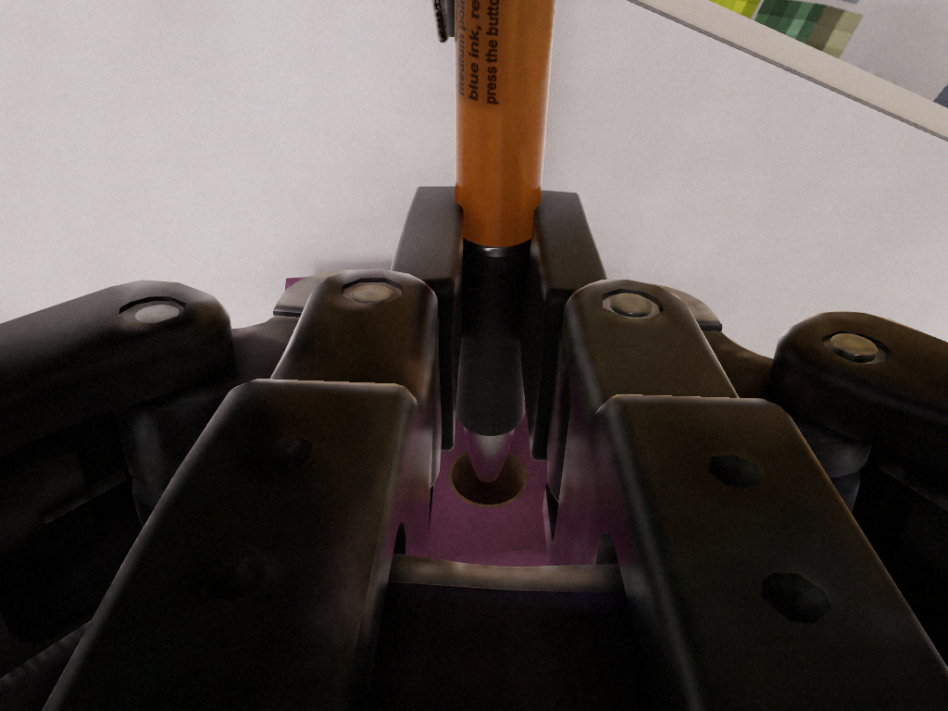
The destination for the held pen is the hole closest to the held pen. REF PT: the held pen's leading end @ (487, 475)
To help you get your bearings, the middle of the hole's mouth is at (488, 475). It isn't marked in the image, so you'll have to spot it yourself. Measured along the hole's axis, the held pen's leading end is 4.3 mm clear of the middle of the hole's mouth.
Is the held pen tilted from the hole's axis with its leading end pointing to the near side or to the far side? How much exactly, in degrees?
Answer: 0°
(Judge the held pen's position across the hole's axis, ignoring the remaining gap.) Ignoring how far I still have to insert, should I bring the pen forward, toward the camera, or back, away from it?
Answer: I should bring it back.
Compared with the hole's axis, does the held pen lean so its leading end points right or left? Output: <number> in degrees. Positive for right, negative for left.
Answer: 0
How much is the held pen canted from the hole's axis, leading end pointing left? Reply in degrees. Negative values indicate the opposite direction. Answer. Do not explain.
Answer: 0
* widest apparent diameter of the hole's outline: 73 px
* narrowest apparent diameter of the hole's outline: 56 px
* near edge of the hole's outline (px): (486, 504)
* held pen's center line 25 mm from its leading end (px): (491, 376)
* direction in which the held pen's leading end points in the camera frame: [-0.01, 0.76, 0.65]
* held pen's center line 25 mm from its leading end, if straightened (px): (491, 376)
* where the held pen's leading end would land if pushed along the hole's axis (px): (486, 490)
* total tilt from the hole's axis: 0°
